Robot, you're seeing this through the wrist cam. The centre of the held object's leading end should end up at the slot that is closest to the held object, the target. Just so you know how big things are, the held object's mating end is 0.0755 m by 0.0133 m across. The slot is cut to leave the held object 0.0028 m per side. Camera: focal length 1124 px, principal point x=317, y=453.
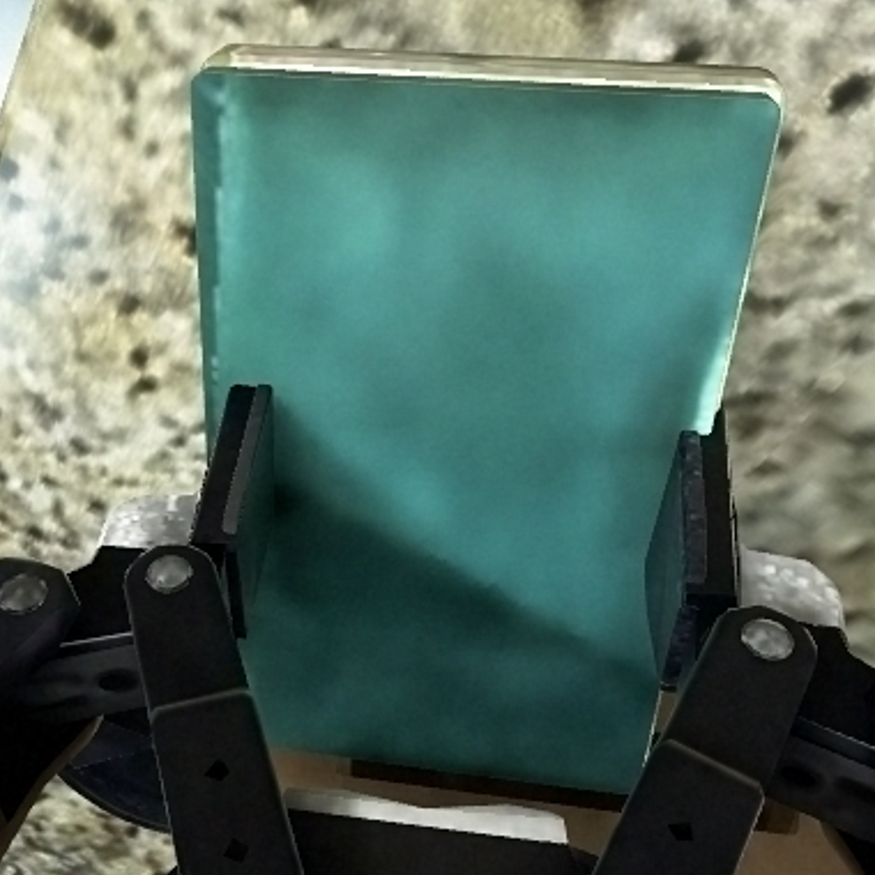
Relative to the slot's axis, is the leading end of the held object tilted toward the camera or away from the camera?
Toward
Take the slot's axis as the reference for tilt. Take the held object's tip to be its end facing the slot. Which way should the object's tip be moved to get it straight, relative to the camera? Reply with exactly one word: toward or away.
away
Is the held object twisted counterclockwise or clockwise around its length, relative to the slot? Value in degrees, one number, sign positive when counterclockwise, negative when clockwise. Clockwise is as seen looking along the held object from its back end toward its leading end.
0
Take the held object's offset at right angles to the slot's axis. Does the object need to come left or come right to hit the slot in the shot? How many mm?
Right, 24 mm
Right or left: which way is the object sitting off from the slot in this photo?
left
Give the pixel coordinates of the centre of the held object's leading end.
x=428, y=744
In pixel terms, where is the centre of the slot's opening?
x=564, y=761
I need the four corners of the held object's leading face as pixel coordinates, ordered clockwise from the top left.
x=237, y=695, x=636, y=744, x=642, y=798, x=220, y=744
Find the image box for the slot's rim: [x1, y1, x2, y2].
[335, 699, 798, 831]
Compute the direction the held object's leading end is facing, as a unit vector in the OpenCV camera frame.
[-0.01, 0.87, 0.50]
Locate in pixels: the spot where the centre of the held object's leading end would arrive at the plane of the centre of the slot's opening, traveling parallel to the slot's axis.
x=428, y=755
